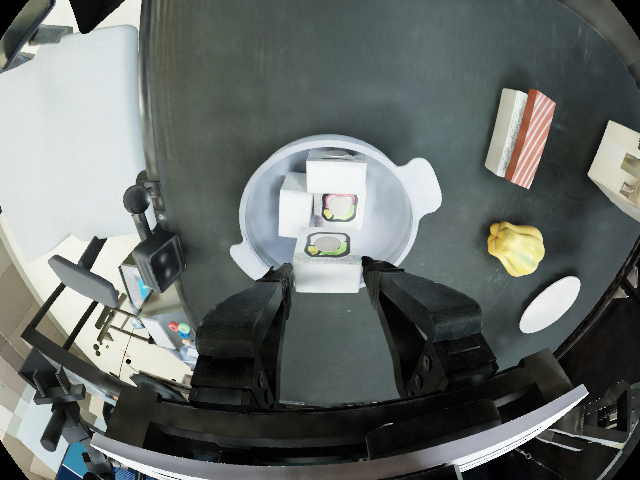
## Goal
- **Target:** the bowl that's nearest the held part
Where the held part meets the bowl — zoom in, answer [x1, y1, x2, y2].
[190, 80, 460, 350]
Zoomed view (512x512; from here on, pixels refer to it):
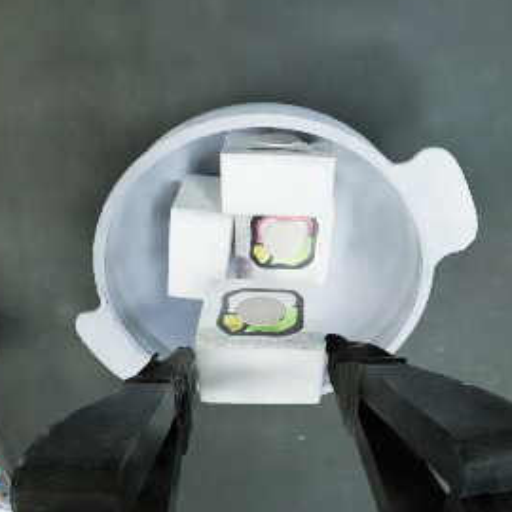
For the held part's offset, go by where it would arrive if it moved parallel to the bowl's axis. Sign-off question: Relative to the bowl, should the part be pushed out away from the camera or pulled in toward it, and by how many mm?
In toward the camera, 7.9 mm
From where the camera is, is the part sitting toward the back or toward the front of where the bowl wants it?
back
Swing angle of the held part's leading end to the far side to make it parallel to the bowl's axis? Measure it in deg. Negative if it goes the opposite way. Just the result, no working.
-1
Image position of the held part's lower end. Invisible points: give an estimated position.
[262, 305]
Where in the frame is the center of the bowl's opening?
[263, 283]
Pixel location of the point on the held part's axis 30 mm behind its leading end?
[260, 360]
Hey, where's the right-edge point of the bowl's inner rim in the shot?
[420, 286]
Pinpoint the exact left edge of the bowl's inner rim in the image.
[107, 281]
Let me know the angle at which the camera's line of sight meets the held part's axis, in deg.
34°
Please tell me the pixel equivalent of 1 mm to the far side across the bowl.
2.5
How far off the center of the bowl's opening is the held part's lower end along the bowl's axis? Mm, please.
1.6 mm
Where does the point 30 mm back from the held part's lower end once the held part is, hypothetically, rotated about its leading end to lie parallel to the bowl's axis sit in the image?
[261, 361]
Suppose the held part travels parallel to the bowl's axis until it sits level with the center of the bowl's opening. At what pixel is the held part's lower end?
[262, 302]
